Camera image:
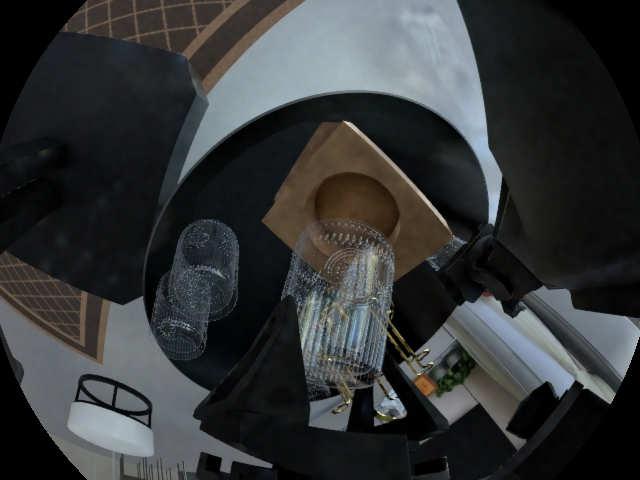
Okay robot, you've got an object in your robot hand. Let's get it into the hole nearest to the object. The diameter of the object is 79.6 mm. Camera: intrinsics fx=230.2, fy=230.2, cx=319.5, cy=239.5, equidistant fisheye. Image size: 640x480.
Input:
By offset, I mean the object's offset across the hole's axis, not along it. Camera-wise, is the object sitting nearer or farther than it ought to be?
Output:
farther

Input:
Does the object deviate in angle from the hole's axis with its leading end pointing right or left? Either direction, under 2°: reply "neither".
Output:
Left

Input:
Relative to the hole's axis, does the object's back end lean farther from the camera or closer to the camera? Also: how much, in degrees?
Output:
Farther, 15°

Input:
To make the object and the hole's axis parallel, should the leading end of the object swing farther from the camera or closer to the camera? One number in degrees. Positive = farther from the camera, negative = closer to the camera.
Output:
15

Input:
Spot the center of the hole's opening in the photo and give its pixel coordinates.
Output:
(350, 221)

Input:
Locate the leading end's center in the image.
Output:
(344, 255)

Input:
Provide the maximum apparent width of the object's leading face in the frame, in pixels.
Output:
97 px

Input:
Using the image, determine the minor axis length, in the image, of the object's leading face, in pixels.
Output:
66 px

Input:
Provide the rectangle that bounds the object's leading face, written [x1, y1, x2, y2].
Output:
[297, 217, 394, 284]

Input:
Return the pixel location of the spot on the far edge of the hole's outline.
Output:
(334, 259)

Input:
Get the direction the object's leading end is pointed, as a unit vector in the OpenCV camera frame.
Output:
[0.21, -0.69, 0.70]

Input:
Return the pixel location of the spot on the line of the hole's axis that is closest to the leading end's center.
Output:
(347, 228)

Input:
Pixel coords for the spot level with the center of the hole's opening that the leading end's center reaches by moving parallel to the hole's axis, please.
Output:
(348, 247)

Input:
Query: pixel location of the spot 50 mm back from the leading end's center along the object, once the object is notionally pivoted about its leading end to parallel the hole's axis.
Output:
(328, 295)

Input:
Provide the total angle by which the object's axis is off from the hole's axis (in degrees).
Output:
18°
